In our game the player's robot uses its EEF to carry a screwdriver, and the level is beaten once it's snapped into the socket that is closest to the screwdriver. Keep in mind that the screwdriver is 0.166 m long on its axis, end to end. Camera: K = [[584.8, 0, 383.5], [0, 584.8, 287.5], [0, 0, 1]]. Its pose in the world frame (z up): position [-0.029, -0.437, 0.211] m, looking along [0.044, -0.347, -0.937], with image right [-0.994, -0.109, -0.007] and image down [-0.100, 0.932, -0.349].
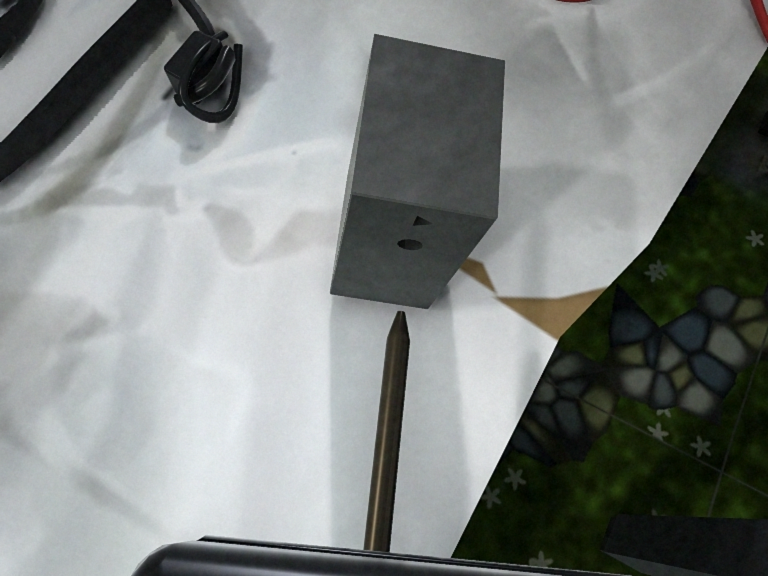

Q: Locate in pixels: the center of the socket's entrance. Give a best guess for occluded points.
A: [410, 244]
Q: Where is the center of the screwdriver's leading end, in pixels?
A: [401, 311]
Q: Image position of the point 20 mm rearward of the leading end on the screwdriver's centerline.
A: [392, 395]
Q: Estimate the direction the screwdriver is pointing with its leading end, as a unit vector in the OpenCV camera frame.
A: [0.11, -0.95, 0.30]
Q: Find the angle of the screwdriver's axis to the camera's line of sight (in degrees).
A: 75
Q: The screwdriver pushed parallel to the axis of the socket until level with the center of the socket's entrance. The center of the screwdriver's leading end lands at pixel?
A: [408, 241]
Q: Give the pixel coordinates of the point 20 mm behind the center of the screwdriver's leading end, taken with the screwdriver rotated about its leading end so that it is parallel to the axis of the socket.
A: [392, 394]
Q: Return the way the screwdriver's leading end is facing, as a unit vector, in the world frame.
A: [0.00, -1.00, 0.05]
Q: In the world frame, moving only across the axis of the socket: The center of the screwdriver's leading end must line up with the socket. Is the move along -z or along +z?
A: -z
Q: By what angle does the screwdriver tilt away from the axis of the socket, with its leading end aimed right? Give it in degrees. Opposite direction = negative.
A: 0
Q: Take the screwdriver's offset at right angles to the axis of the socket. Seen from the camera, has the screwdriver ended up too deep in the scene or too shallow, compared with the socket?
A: Too shallow
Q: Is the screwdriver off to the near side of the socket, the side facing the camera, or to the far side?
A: near
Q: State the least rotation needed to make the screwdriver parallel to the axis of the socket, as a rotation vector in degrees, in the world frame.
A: [3, 0, 0]
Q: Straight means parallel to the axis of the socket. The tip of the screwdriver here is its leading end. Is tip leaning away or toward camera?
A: toward
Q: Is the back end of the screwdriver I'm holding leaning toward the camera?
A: No.
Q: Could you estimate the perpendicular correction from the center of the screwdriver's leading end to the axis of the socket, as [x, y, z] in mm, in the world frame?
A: [-0.5, 0.0, -2.2]
